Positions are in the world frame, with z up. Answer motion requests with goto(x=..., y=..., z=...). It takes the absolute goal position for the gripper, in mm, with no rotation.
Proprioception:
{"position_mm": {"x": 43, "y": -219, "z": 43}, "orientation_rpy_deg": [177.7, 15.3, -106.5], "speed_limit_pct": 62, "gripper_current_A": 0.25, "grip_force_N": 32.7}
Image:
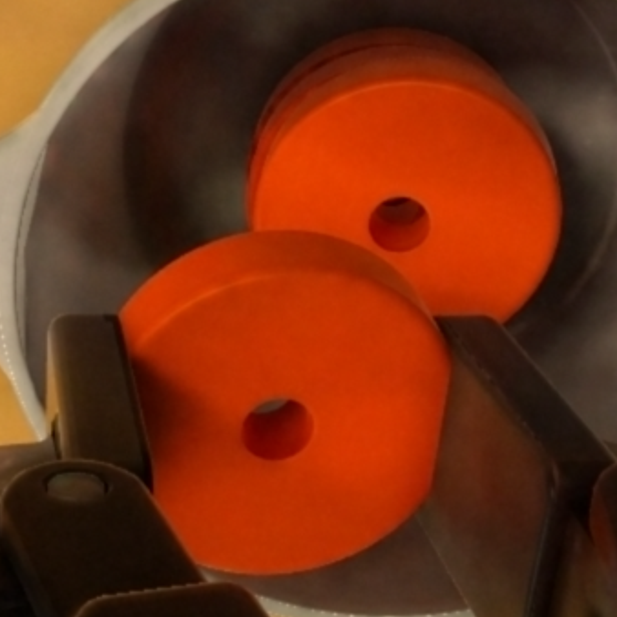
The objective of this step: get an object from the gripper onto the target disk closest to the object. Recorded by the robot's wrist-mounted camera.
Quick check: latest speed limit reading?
62%
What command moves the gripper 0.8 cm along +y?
goto(x=43, y=-211, z=43)
